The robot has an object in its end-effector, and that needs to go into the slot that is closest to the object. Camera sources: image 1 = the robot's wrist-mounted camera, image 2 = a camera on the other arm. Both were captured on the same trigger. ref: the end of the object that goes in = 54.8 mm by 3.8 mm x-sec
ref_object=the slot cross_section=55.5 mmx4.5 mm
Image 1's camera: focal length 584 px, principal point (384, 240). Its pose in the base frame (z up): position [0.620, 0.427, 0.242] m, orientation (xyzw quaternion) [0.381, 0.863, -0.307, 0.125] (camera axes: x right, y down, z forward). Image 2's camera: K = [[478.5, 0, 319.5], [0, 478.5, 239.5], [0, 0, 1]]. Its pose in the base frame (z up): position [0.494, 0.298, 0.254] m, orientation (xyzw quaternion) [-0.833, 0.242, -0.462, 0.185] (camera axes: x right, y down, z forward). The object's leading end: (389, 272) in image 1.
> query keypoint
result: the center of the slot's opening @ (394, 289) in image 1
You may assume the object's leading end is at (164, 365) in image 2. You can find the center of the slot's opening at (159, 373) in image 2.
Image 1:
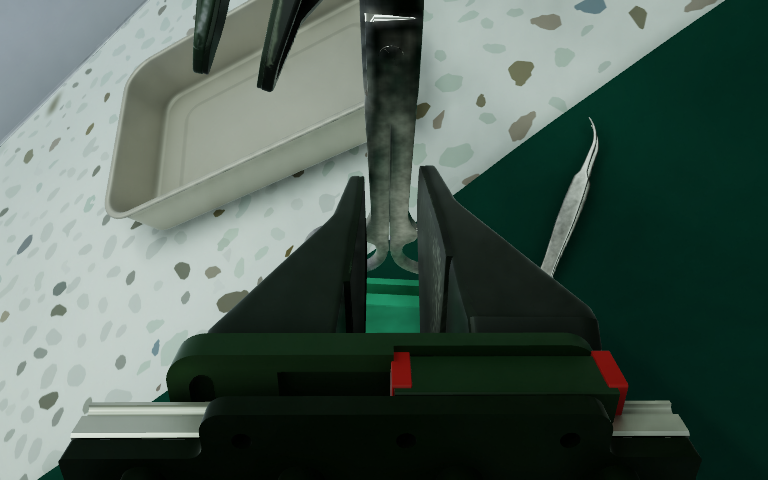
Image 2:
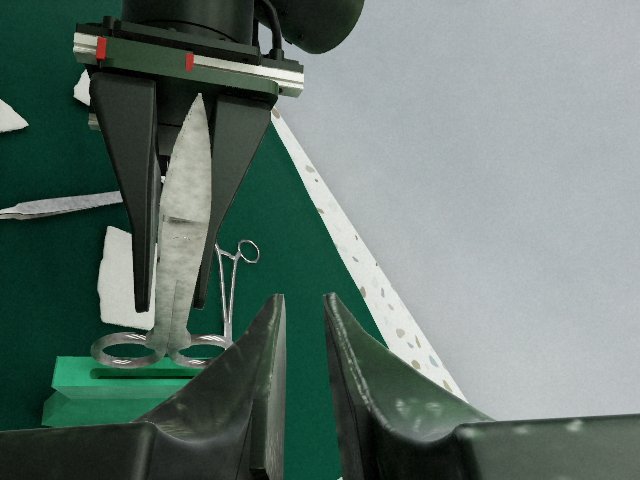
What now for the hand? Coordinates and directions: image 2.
Swing the object's back end 3° left and 11° down in the image, pivoting on its leading end. Shift the object 2 mm left and 2 mm down in the image. Then guide it straight in.
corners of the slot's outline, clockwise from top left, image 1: (316, 280), (471, 288), (472, 298), (315, 290)
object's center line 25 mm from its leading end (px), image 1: (389, 230)
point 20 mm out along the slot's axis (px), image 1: (398, 251)
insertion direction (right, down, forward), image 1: [-0.06, 0.69, 0.72]
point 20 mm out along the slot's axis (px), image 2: (157, 365)
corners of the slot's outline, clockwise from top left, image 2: (90, 368), (224, 368), (223, 379), (88, 379)
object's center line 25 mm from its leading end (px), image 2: (168, 340)
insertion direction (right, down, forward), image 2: [-0.26, 0.42, 0.87]
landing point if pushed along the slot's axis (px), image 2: (165, 370)
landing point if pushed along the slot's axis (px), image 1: (387, 292)
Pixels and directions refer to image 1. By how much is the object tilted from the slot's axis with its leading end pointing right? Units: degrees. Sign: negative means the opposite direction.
2
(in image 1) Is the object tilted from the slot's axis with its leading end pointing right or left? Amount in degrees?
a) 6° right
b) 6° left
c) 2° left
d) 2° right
d
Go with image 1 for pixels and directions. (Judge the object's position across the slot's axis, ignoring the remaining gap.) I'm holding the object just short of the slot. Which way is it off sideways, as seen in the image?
Left.
